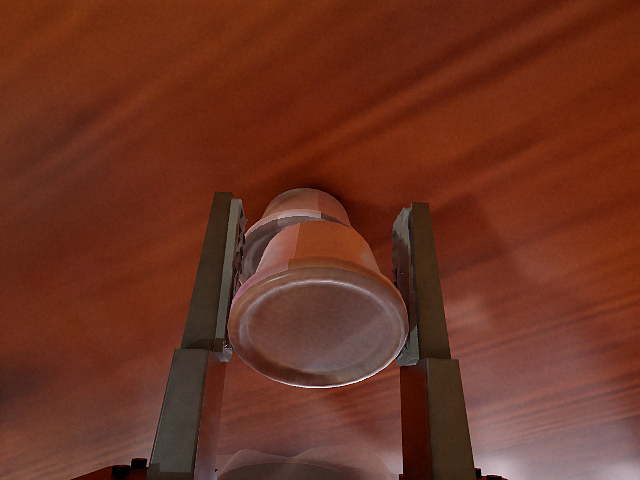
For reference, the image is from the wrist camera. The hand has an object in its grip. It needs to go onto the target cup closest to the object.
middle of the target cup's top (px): (302, 273)
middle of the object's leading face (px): (318, 263)
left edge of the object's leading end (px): (262, 261)
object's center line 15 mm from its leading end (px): (318, 303)
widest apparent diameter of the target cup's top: 135 px
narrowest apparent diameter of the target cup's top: 99 px
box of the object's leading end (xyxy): [263, 218, 373, 301]
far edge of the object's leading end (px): (315, 302)
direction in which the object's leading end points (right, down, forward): [0.00, -0.61, 0.79]
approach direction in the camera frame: [0.01, -0.62, 0.78]
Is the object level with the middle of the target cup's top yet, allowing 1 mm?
no
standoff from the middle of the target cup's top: 8.1 mm
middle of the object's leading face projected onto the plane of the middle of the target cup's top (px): (318, 244)
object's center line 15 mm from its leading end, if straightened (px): (317, 303)
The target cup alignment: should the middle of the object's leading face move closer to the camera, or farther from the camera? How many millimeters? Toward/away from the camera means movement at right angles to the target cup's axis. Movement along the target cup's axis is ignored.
11.4 mm farther
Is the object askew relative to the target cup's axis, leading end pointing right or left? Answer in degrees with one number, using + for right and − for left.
-1.1
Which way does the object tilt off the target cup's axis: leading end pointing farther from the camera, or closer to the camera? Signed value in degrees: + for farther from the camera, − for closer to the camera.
0.7
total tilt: 1.3°
